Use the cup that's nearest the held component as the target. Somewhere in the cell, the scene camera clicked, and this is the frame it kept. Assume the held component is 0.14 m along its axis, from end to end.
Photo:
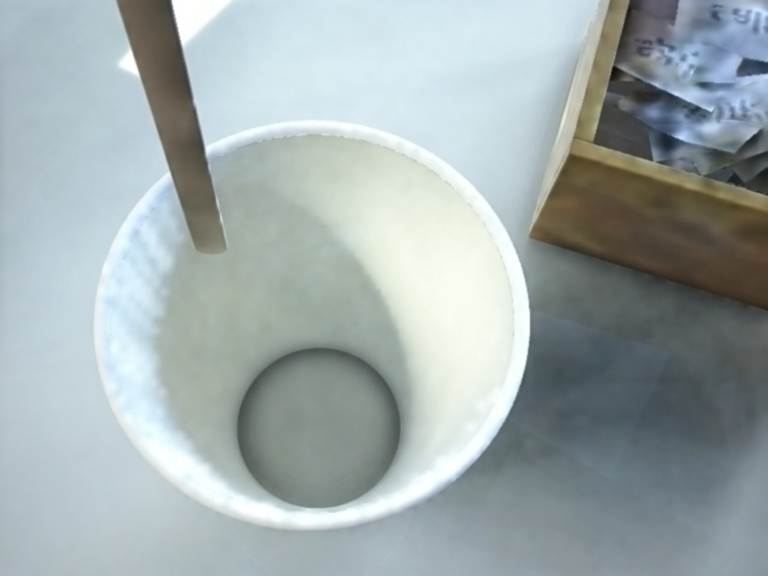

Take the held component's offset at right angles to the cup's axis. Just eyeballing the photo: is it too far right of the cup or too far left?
It's too far left.
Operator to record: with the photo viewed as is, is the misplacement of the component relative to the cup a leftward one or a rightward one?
Leftward
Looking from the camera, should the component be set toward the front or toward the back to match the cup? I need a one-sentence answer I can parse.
It should be set toward the front.
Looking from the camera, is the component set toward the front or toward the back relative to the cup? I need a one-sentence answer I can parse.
It is set toward the back.
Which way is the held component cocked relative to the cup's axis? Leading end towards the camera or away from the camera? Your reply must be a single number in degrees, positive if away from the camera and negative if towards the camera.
0
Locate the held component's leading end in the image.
[212, 251]
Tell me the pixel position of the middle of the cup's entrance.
[315, 305]
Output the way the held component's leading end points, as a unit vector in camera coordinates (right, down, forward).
[-0.07, 0.37, 0.93]
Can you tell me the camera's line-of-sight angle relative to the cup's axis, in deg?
20 degrees
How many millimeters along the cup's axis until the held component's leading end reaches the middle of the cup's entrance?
6 mm
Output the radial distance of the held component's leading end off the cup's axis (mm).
22 mm
